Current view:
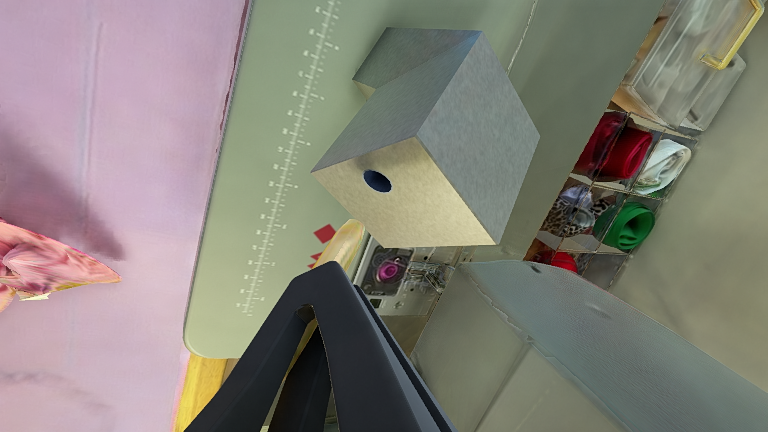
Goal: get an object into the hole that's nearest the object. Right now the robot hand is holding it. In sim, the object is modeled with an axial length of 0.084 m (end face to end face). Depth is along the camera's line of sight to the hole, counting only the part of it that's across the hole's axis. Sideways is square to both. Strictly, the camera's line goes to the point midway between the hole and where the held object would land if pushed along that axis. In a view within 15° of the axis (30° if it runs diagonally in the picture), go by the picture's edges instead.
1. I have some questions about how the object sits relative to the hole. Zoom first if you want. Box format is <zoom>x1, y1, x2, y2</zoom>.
<zoom>300, 150, 430, 280</zoom>
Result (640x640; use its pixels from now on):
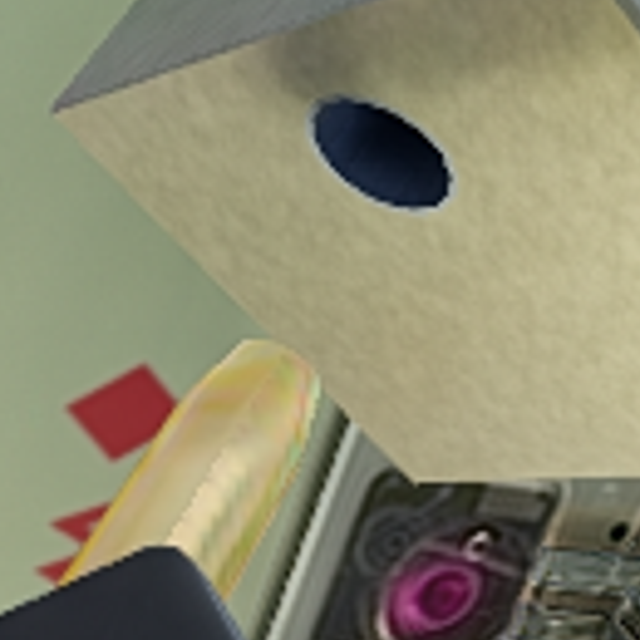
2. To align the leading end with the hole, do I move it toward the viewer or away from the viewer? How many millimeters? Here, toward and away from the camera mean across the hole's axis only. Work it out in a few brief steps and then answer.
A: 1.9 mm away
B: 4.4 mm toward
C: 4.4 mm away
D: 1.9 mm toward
Leading end at (284, 359), hole at (381, 156)
Gap along the axis ≈ 14.6 mm
Pushed straight in, it lands at (387, 200)
Its miss has a component of 33.9 px away from the viewer
Scale that way ≈ 7.79 px/mm
Offset = 33.9 / 7.79 = 4.4 mm
Final answer: B
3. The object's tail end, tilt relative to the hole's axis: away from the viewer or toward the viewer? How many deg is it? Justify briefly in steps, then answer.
If it were straight, the object would be seen about 64° from end-on
It's seen about 61° from end-on
Its tail end leans 64 - 61 = 3° toward the viewer, so its leading end points away from the viewer
Final answer: toward, 3 degrees
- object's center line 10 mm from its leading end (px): (212, 479)
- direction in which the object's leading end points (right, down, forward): [0.42, -0.74, 0.53]
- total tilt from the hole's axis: 4 degrees
